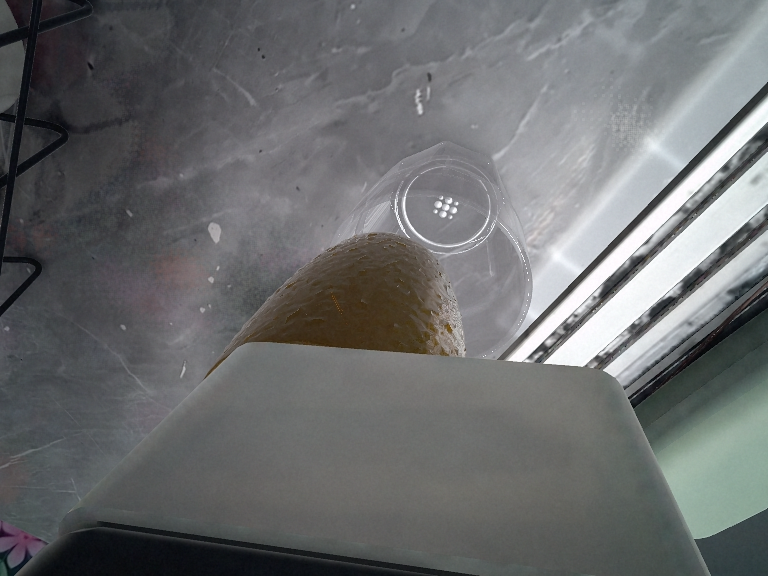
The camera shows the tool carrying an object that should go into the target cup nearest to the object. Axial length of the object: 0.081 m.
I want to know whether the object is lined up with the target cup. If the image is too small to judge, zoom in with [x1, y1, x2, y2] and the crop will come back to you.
[170, 60, 610, 500]
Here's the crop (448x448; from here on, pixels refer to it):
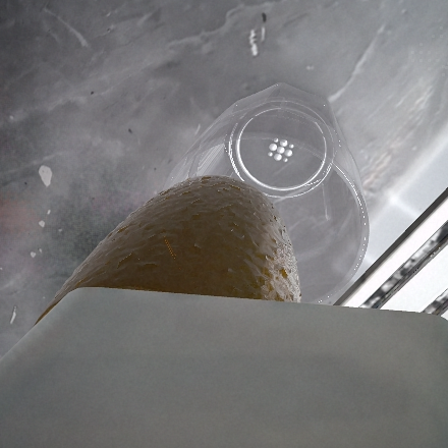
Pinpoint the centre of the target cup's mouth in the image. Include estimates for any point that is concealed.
(259, 232)
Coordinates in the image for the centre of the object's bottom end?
(221, 230)
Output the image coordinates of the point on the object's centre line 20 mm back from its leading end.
(209, 261)
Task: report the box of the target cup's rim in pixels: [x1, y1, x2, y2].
[163, 138, 360, 309]
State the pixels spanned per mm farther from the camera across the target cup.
2.1
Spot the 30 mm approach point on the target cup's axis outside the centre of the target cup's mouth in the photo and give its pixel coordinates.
(247, 277)
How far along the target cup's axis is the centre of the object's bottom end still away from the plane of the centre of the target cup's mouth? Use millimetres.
9.3 mm
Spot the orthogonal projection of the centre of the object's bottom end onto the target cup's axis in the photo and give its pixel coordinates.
(255, 245)
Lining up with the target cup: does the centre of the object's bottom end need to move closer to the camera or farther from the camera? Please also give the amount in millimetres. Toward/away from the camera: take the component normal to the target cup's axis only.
1.7 mm farther
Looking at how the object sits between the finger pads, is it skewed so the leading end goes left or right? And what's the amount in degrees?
1.9° right
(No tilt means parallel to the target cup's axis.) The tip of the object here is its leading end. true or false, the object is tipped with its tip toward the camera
true
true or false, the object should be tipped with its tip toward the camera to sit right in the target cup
false
